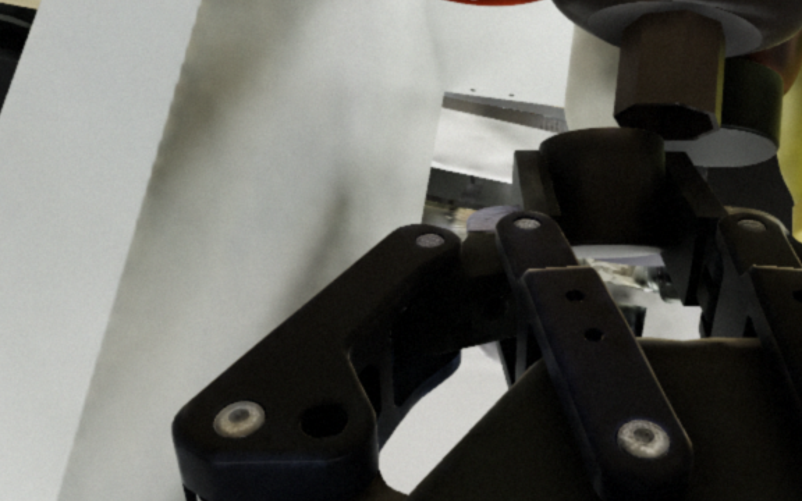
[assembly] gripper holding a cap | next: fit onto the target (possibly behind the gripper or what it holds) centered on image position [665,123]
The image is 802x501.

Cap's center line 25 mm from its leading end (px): [603, 246]
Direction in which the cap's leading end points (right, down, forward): [0.01, -0.98, 0.20]
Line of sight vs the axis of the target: 68°
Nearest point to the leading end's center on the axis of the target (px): [663, 145]
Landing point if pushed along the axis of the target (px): [602, 122]
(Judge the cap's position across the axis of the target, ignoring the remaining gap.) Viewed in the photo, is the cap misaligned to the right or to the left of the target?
Left
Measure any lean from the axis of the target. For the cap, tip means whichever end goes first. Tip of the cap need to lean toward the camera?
No
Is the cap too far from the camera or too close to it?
Too far from the camera, by 3 mm.
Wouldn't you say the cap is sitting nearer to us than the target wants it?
No
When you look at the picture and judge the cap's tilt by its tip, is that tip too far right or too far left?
The tip is too far left.
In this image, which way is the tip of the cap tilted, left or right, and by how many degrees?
Left, 7 degrees
